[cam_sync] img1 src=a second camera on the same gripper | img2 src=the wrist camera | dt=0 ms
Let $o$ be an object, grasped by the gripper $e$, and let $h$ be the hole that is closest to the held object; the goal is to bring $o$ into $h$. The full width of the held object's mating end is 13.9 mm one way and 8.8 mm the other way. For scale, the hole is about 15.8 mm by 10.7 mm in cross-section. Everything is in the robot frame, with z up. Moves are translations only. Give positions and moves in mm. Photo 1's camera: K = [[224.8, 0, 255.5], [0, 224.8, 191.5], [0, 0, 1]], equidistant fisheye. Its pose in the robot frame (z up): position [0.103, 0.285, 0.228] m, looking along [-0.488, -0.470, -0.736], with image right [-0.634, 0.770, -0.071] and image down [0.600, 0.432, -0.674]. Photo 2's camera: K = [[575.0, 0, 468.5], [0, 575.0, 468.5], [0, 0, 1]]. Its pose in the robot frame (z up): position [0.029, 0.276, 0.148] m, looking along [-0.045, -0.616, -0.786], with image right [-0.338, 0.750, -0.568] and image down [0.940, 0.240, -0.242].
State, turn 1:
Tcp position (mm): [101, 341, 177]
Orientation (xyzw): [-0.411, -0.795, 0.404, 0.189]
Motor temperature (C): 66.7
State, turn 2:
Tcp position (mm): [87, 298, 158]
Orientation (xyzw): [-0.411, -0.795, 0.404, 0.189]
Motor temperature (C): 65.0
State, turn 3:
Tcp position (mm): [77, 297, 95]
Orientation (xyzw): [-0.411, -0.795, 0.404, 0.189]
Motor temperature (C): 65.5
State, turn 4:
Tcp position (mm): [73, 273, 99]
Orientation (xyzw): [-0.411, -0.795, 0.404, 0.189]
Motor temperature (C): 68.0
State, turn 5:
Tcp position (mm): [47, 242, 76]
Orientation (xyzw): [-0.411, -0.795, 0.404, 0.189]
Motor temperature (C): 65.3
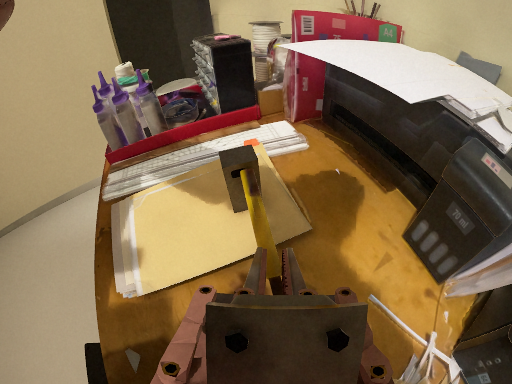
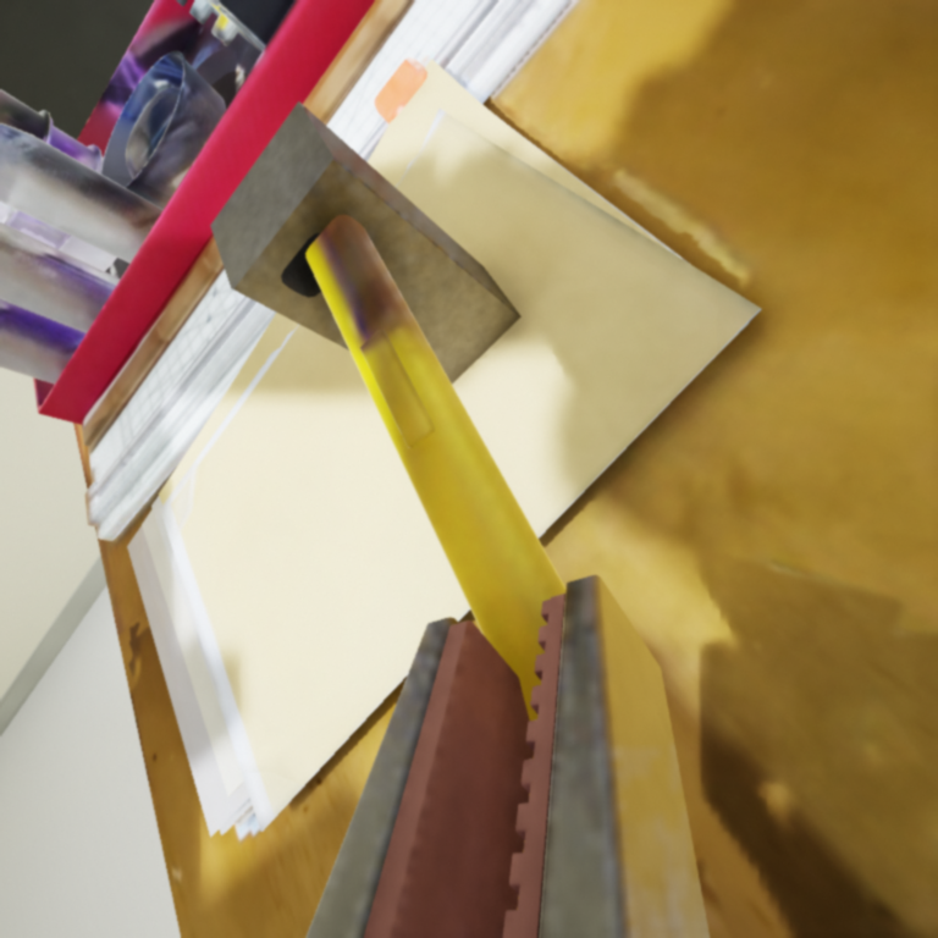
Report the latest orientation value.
[-0.411, -0.795, 0.404, 0.189]
